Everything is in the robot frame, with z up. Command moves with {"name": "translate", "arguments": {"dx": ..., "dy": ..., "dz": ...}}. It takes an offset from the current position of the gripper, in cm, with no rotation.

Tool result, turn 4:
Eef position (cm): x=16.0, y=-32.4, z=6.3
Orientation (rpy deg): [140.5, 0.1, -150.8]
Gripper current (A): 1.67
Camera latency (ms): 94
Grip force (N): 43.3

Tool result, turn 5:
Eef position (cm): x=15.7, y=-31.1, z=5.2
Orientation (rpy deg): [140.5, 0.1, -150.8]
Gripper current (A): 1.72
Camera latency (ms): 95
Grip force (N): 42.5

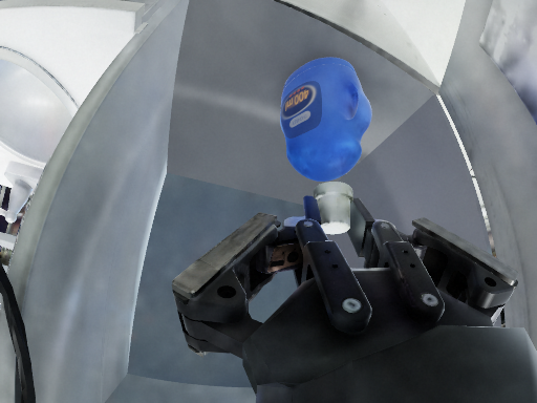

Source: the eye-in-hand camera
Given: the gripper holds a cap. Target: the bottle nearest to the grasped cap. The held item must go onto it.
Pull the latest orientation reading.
[140.5, 0.1, -150.8]
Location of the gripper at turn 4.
x=16.0, y=-32.4, z=6.3
